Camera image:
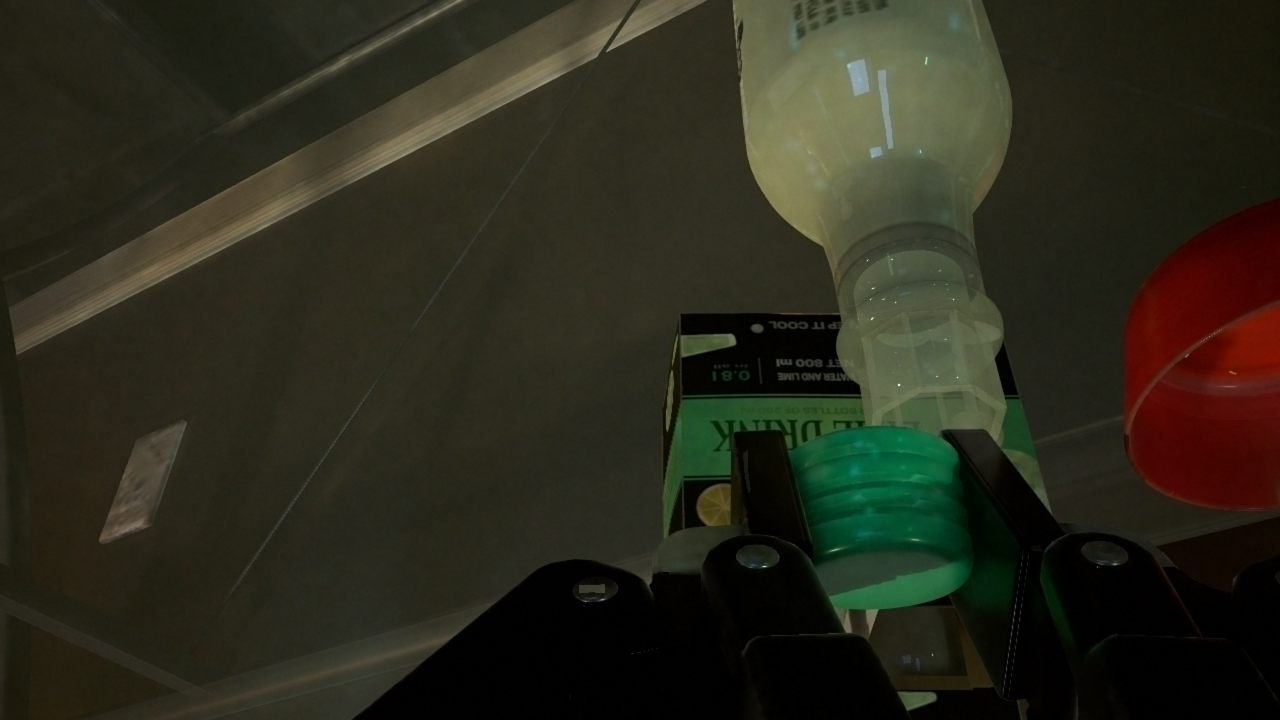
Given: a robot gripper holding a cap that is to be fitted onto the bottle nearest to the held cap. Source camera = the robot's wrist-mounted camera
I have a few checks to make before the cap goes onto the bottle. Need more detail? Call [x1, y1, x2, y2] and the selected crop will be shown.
[610, 270, 1060, 720]
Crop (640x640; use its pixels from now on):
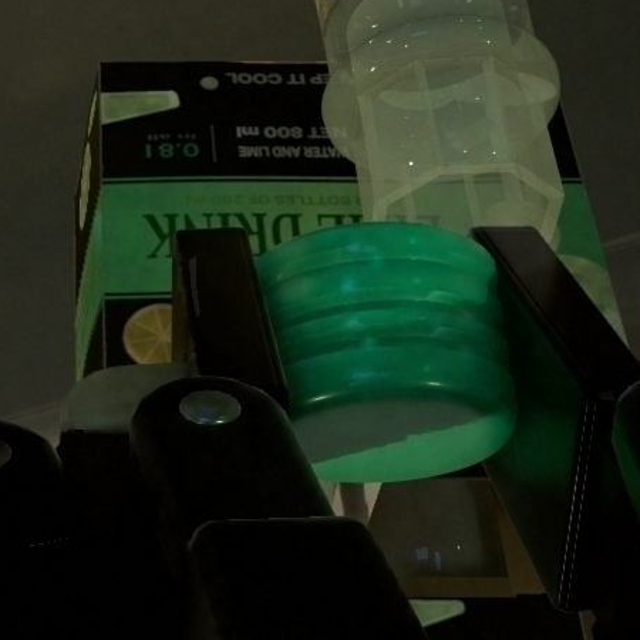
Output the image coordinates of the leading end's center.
(365, 276)
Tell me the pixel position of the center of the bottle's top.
(463, 222)
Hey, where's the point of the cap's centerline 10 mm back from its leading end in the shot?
(375, 369)
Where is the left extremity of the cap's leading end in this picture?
(238, 291)
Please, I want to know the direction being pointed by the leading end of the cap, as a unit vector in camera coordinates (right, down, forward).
[0.01, -0.85, 0.52]
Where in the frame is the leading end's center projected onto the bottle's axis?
(474, 273)
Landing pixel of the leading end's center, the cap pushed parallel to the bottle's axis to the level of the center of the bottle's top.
(358, 225)
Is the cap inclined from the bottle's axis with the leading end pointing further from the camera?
No
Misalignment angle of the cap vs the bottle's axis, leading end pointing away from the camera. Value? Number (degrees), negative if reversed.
-8
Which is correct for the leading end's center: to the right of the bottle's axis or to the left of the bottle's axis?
Left
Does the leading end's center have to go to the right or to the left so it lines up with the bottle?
Right
